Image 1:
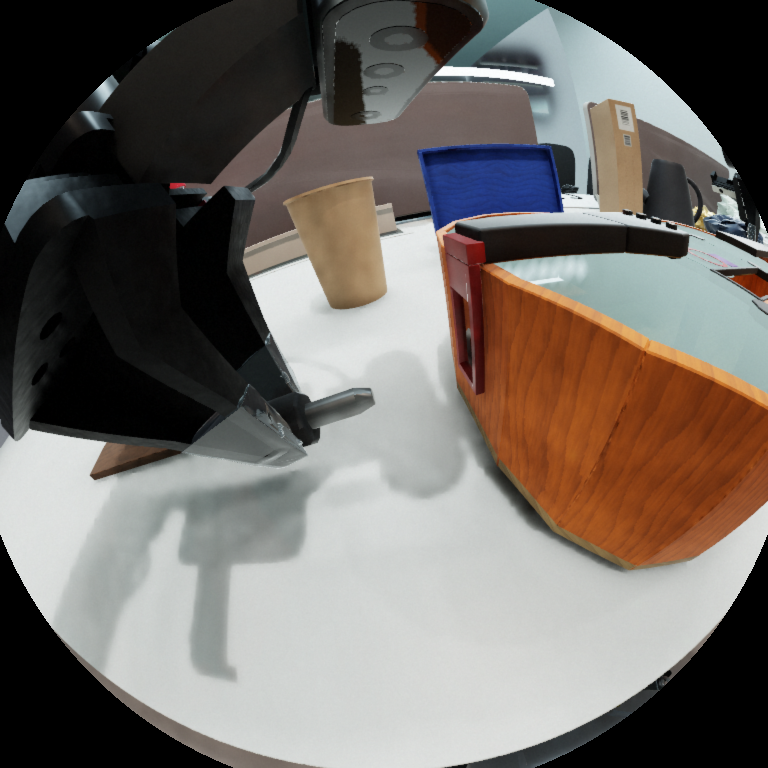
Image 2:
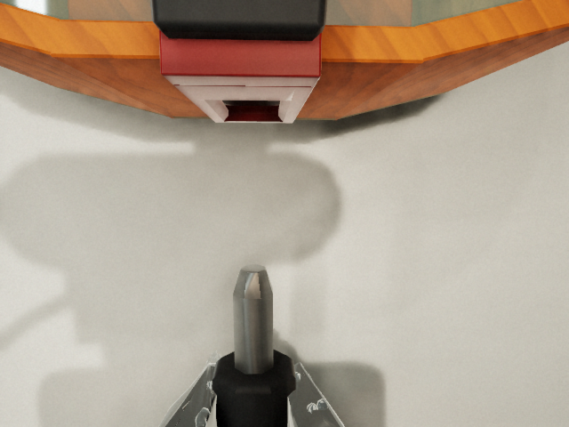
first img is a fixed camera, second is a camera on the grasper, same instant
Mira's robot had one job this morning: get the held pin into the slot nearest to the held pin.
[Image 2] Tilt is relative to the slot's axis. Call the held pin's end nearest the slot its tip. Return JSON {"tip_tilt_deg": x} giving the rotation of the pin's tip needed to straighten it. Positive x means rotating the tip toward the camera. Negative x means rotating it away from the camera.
{"tip_tilt_deg": -4}

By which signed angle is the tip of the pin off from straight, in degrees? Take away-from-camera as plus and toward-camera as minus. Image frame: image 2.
-4°

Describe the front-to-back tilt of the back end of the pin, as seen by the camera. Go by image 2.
Leaning away from the camera

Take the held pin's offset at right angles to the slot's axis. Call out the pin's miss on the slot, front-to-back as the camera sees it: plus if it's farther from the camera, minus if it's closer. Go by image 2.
+12.3 mm

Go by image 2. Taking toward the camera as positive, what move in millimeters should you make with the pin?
12.3 mm

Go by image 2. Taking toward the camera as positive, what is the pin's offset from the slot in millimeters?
-12.3 mm
